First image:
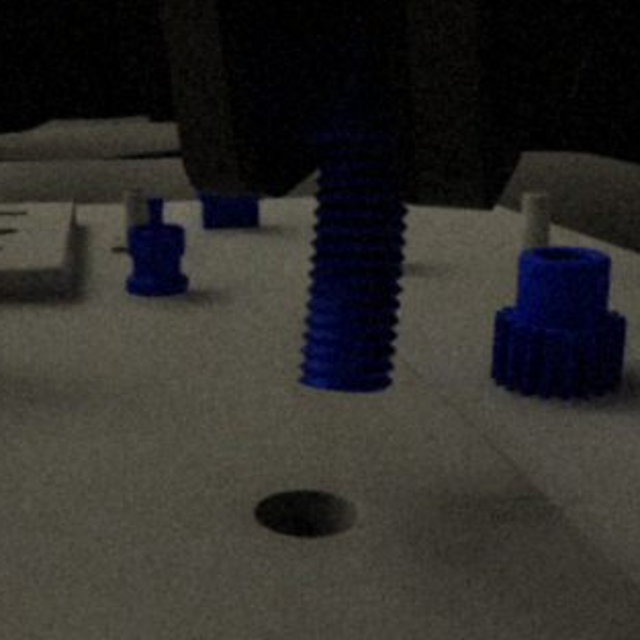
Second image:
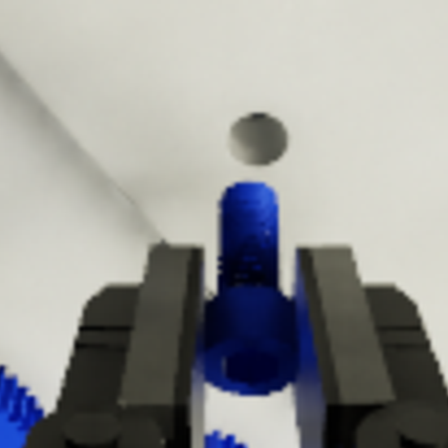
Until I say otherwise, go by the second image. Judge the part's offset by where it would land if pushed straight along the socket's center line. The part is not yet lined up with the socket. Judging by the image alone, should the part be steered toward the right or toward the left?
Toward the right
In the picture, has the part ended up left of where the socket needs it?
Yes
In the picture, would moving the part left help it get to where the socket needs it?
No
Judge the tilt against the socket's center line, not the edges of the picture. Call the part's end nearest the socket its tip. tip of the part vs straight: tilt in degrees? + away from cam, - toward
-11°
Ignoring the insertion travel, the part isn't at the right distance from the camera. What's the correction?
Bring it closer to the camera.
